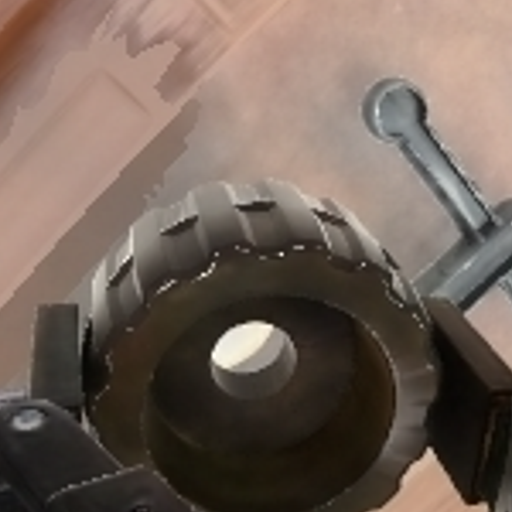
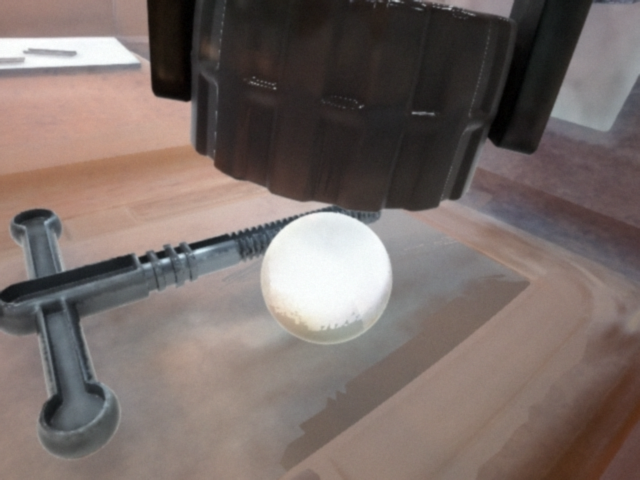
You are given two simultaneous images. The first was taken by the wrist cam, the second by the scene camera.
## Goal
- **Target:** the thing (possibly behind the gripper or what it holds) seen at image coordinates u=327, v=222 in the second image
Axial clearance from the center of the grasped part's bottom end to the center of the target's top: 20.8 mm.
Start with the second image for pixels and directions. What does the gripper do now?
Tilt the grasped part's back end 9° left and 3° to the near side, pivoting on its leading end. Shift the grasped part 0.8 mm left and 3.9 mm to the far side. Then guide it straight on.

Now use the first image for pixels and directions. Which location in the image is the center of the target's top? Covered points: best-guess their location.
(222, 317)

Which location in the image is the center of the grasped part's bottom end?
(244, 334)

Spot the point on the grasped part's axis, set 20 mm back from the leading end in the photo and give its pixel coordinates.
(260, 382)

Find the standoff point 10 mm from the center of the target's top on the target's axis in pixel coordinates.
(234, 333)

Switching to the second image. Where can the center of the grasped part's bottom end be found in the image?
(332, 150)

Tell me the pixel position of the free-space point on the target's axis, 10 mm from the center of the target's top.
(327, 187)

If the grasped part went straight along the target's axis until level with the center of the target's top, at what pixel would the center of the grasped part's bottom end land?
(330, 229)

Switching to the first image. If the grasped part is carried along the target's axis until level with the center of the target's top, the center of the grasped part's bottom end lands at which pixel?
(216, 301)

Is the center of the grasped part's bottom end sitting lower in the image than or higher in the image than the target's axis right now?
higher
